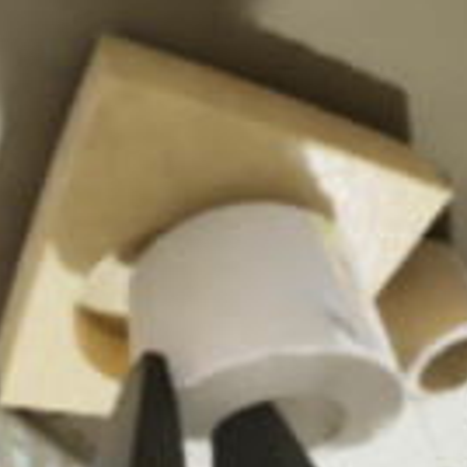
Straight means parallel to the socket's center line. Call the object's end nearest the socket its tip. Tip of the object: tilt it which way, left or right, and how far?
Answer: 6° to the left
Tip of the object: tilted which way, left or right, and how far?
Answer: 6° to the right
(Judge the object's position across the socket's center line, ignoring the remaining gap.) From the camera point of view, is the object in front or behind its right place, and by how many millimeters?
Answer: In front, 6 mm
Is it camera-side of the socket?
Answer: Yes.
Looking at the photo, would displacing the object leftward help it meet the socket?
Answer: Yes
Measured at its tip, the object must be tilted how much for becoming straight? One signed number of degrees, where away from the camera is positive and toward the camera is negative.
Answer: +2°
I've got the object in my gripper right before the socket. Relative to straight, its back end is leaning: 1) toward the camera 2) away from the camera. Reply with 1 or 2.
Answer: 2
